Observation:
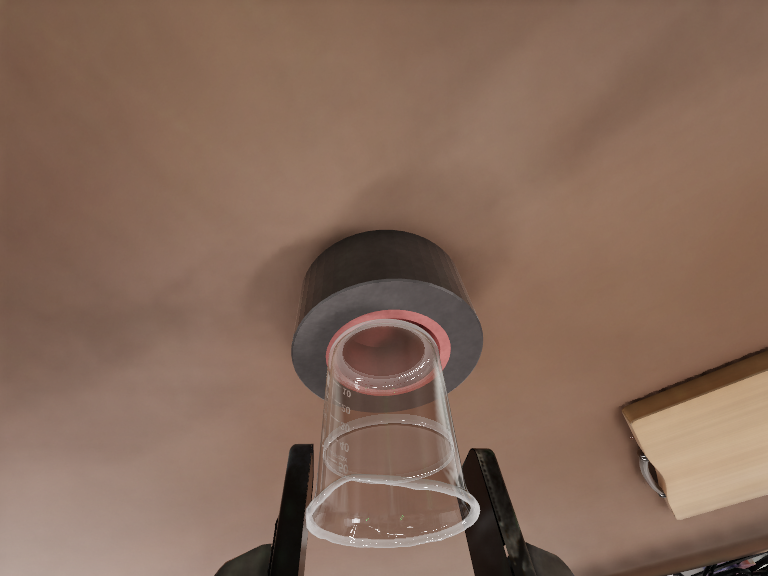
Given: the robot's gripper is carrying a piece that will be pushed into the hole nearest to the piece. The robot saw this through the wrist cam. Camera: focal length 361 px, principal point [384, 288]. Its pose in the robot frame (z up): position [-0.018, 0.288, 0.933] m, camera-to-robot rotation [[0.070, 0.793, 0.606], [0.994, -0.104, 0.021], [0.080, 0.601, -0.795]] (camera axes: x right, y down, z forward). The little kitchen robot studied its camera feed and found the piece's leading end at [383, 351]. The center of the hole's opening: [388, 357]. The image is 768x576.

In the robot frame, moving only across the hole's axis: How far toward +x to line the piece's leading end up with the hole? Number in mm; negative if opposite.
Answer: 8.8
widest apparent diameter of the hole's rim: 104 px
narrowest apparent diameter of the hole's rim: 71 px
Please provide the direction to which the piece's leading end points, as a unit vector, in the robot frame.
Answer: [-0.06, 0.05, -1.00]
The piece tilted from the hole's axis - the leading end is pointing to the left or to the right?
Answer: right
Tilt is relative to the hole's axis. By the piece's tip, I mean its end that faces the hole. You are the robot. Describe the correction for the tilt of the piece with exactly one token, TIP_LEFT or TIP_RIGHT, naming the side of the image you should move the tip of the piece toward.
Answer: TIP_LEFT
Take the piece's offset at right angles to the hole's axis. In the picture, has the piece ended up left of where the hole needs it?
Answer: Yes
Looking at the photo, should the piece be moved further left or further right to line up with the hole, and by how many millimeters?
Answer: Further right, 1.8 mm
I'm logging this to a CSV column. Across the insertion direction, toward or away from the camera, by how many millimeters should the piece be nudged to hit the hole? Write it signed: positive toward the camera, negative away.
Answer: -8.8
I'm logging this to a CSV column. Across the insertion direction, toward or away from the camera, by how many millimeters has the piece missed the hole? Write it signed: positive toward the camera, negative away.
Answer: 8.8
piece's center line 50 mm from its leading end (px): [390, 482]
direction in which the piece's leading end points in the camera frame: [-0.04, -0.65, 0.76]
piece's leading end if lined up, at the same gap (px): [389, 365]
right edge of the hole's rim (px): [440, 351]
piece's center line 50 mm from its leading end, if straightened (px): [397, 477]
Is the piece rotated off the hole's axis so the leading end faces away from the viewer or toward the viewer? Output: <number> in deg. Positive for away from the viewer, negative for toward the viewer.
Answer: -3.3
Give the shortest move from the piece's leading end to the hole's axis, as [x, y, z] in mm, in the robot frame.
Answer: [8.8, 1.9, 0.0]
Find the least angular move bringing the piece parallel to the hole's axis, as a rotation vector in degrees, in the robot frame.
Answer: [-3, -3, 0]
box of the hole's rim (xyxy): [336, 318, 439, 389]
